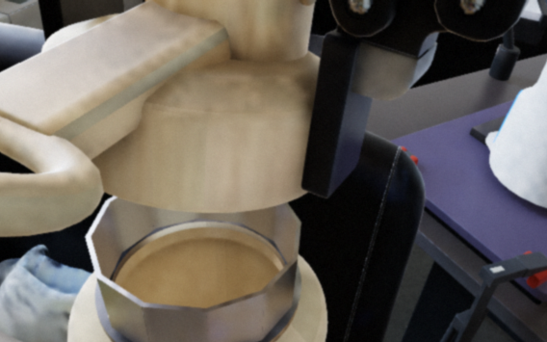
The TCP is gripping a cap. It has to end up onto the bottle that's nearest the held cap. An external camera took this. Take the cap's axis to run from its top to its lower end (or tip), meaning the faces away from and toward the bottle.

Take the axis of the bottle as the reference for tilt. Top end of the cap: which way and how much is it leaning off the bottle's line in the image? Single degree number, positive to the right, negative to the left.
4.8°
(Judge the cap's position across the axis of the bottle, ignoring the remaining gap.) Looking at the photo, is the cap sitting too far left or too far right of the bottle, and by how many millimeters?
Too far right, 2 mm
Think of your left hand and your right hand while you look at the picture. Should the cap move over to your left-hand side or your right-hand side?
It should move over to the left-hand side.
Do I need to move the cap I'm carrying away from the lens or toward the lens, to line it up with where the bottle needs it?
I need to move it toward the lens.
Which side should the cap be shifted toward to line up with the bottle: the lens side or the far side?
the lens side
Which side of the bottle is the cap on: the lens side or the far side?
the far side
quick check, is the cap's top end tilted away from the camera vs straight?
yes
